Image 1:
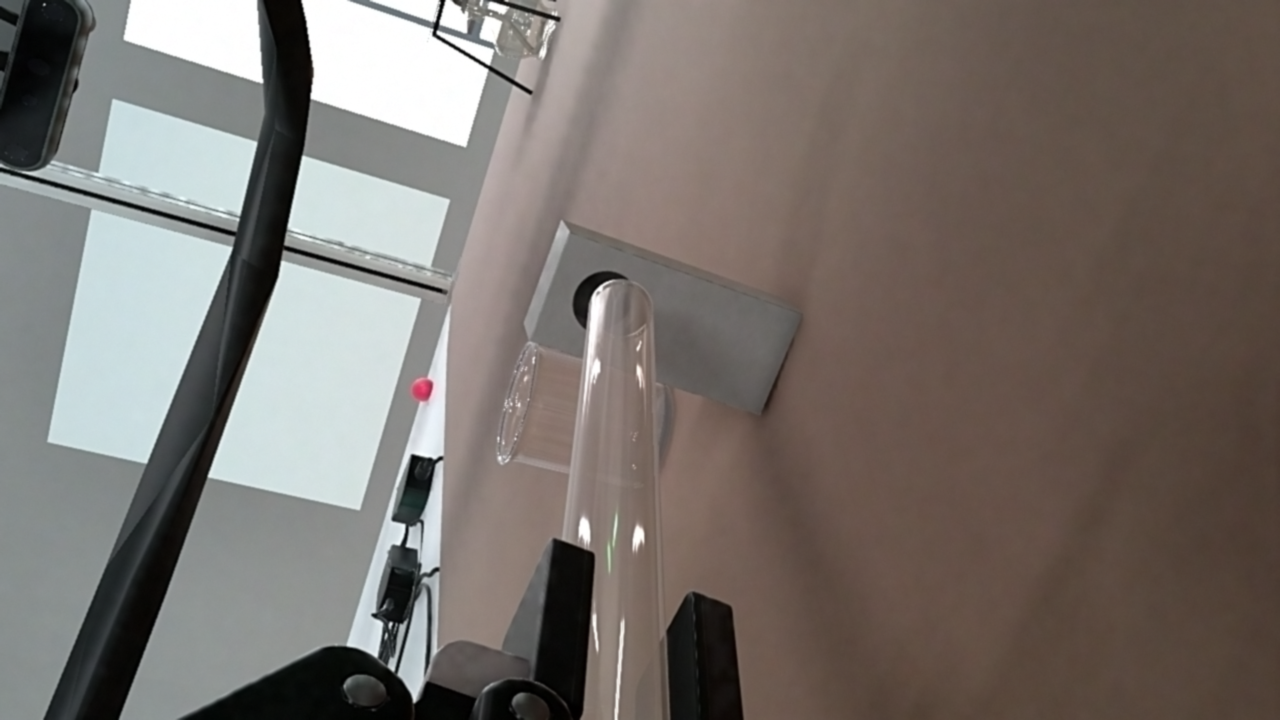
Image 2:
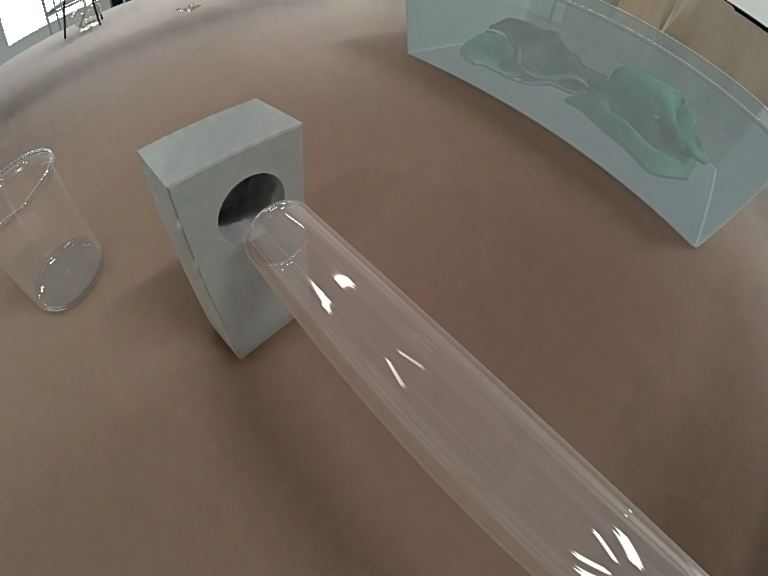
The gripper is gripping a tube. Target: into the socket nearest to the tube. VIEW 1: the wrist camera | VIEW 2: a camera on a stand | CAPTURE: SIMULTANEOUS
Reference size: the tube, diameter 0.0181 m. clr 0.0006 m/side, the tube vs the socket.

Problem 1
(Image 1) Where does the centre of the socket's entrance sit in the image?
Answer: (605, 303)
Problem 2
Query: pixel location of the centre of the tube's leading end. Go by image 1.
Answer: (621, 309)
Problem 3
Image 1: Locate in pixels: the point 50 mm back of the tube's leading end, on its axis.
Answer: (618, 381)
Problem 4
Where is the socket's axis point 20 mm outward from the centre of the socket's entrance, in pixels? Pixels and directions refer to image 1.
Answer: (616, 321)
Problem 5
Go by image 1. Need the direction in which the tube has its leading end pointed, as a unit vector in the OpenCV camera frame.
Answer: [0.00, -0.39, 0.92]
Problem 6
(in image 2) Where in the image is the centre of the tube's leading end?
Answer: (280, 233)
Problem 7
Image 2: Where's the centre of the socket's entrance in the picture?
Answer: (252, 209)
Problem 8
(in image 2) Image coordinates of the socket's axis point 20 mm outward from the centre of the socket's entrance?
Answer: (305, 256)
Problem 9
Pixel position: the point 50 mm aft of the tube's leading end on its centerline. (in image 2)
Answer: (433, 395)
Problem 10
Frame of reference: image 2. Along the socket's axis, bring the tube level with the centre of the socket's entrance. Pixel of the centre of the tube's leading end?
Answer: (259, 215)
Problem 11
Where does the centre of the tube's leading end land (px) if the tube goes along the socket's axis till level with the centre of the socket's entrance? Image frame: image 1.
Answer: (616, 301)
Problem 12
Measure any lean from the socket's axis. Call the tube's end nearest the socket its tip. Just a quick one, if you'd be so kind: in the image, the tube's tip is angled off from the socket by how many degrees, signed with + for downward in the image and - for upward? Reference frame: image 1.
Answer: -5°
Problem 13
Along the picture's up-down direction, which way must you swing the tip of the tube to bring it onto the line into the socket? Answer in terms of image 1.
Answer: Downward
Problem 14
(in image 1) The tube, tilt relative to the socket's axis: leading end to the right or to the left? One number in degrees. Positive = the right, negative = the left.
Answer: +10
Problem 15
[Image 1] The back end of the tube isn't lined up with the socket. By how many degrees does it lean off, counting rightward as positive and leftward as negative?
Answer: -10°
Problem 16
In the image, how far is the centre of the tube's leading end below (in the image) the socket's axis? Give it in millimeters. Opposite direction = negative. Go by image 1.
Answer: -0.3
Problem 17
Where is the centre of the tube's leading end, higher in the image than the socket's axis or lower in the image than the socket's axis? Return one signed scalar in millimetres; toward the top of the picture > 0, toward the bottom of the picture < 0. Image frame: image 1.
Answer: +0.3
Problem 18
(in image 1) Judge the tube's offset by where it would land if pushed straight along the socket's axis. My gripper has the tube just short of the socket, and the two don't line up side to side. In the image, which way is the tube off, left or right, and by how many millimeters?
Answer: Right, 3.1 mm
